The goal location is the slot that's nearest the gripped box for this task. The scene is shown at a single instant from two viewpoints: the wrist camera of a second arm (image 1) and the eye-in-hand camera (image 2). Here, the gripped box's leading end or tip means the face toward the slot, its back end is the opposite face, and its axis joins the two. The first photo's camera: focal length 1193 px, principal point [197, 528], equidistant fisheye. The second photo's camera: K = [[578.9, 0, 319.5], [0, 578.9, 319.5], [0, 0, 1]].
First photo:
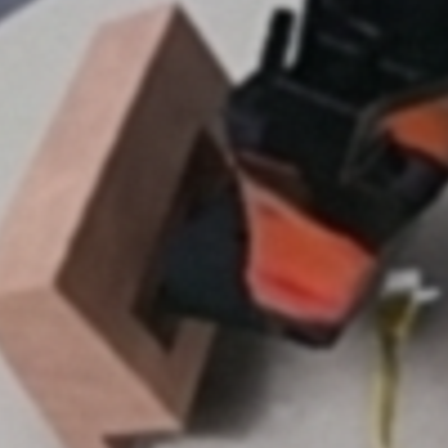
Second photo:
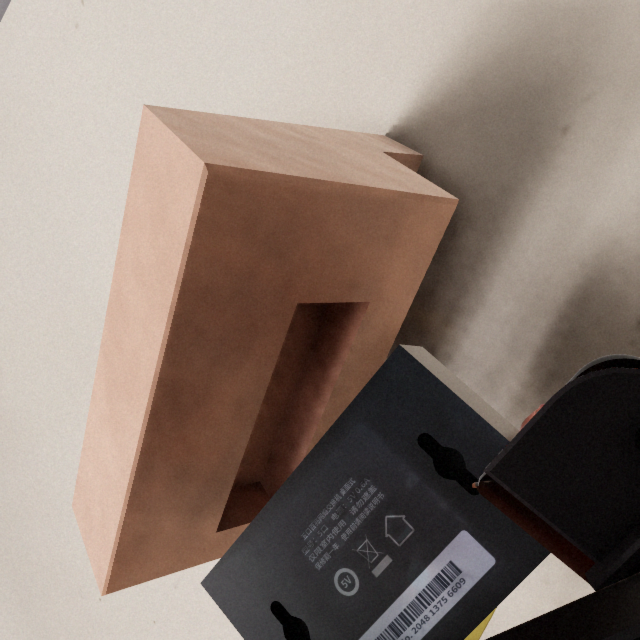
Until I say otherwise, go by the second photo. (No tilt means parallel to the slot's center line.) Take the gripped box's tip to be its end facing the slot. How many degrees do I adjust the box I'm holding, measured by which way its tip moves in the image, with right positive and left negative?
7.5°
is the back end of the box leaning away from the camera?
yes
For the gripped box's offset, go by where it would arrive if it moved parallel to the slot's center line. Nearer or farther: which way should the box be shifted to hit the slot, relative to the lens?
Farther
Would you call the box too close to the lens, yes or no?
Yes
